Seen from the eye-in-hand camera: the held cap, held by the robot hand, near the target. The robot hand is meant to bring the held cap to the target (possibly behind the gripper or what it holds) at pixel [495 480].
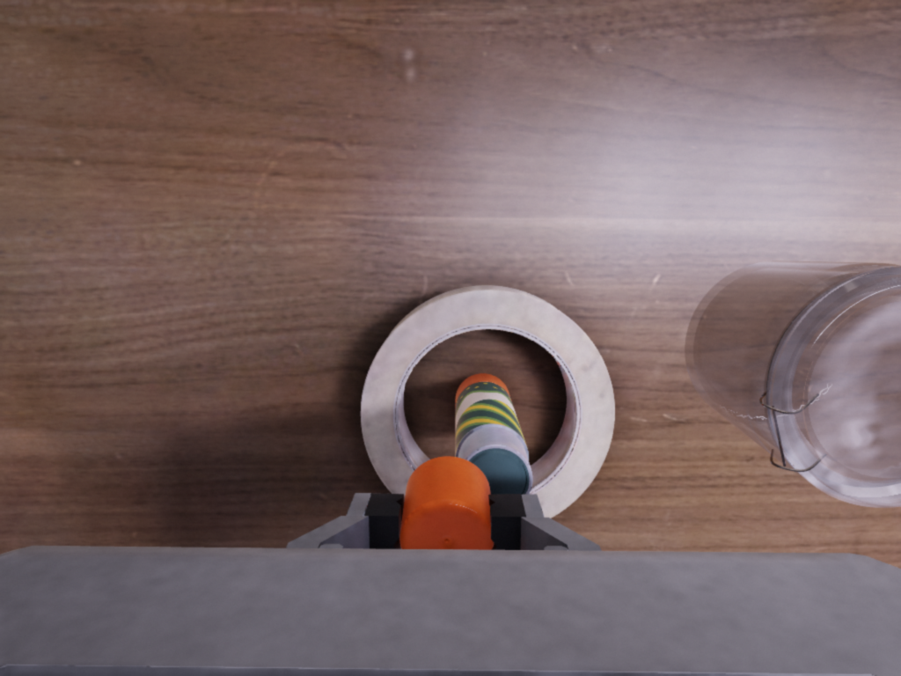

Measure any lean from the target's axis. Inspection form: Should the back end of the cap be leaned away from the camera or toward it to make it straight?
The back end should be leaned 8° toward the camera.
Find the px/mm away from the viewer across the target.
2.9
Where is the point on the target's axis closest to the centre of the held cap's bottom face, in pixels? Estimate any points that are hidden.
[497, 490]
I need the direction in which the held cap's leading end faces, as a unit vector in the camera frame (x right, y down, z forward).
[0.01, -0.31, 0.95]
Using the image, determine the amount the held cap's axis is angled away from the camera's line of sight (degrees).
33 deg
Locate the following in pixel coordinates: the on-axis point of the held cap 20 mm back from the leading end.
[447, 532]
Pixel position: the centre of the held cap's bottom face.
[448, 493]
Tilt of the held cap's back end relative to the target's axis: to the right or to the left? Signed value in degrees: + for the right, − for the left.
-1
